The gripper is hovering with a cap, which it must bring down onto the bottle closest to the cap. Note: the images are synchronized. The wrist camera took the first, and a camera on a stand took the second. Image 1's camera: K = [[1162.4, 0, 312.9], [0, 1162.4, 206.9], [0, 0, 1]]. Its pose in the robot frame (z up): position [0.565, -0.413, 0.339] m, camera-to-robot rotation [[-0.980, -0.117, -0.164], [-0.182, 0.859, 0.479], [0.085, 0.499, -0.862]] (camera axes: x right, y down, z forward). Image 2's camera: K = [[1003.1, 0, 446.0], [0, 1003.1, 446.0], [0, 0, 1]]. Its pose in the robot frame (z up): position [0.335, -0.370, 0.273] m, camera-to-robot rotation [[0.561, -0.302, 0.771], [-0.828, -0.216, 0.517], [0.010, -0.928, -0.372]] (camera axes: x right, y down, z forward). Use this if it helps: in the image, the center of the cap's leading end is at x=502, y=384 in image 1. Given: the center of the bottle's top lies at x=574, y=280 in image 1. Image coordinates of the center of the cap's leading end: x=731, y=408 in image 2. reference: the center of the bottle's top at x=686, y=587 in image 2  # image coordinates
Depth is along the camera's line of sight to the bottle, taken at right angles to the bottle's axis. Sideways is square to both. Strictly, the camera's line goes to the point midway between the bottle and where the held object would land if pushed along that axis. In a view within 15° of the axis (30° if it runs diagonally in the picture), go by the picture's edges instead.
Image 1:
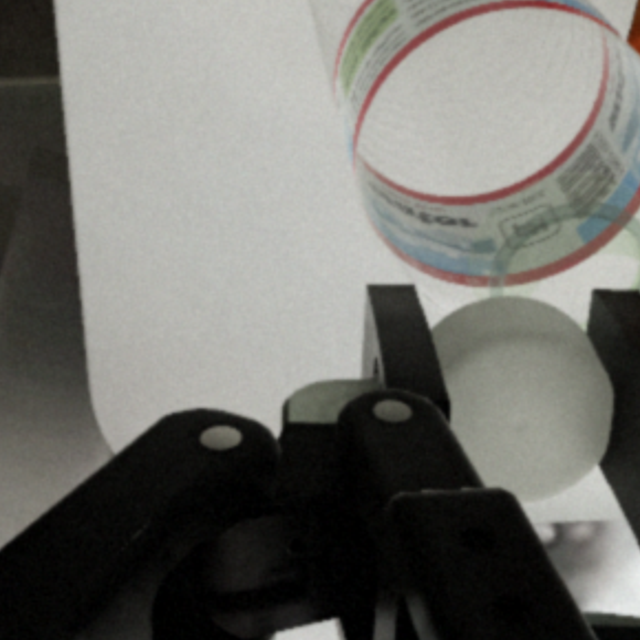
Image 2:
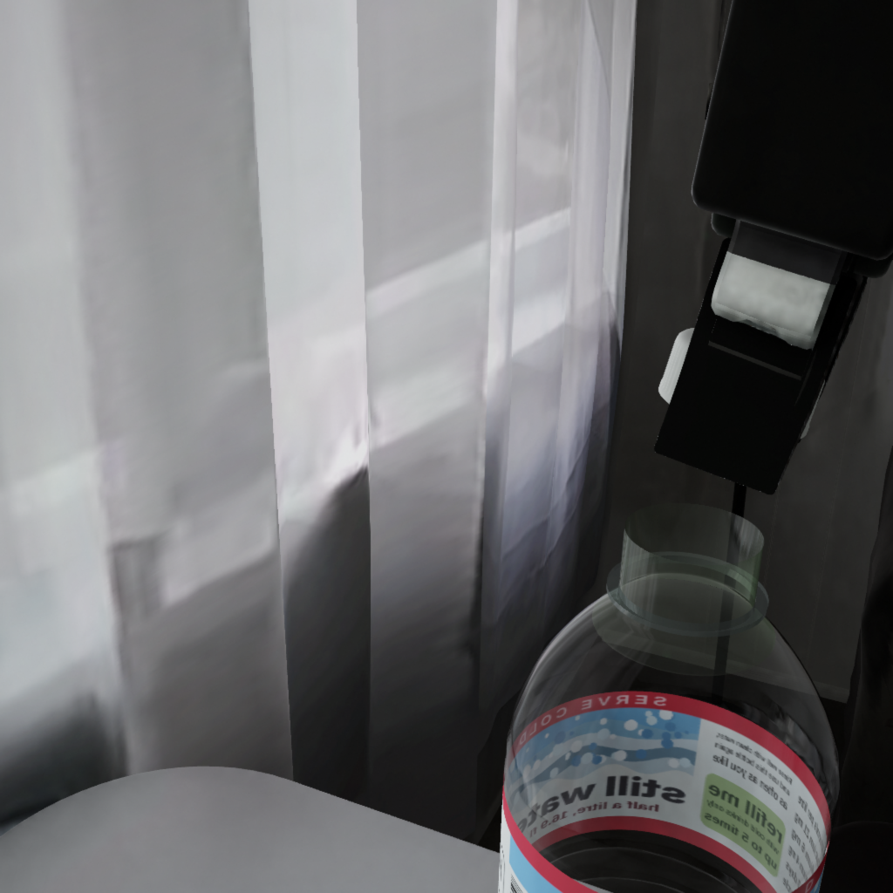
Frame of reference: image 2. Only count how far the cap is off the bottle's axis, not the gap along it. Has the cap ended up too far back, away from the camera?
Yes
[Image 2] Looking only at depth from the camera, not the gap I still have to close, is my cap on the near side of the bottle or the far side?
It's on the far side.
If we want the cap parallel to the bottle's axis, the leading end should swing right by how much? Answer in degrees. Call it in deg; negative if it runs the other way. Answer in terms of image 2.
11
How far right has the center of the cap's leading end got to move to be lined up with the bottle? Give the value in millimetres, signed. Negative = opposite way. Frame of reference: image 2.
-4
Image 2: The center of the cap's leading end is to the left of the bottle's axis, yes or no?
no
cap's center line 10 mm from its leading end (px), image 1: x=516, y=419
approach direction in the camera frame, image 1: [-0.08, -0.50, 0.86]
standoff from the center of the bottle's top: 28 mm
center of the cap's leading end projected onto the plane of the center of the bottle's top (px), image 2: x=715, y=545
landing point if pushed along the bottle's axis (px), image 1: x=463, y=276
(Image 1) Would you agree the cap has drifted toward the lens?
Yes
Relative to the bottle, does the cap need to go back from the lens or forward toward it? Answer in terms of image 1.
Back from the lens, 9 mm.
